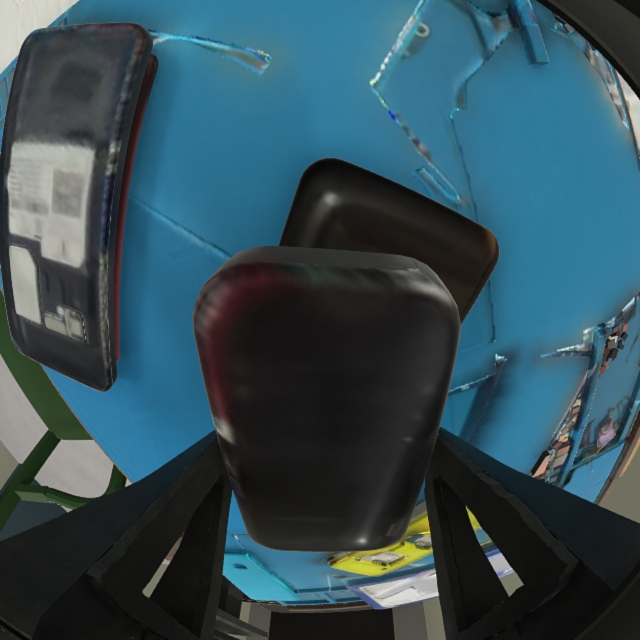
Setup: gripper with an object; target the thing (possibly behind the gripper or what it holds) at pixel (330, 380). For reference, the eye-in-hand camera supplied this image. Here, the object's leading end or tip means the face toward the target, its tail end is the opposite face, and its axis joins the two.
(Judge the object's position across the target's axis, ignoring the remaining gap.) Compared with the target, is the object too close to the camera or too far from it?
Too far
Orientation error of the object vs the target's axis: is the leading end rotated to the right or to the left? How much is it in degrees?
Left, 0.9°
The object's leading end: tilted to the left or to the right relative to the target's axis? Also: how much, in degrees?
Left, 0.9°
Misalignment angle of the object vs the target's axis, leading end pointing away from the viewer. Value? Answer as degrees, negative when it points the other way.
-1.5
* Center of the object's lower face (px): [334, 437]
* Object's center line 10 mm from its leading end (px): [335, 463]
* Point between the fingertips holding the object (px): [328, 448]
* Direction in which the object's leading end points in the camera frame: [0.01, -0.47, 0.88]
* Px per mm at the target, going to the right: 2.9
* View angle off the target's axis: 37.1°
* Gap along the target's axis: 20 mm
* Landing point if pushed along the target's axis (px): [333, 397]
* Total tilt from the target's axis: 1.7°
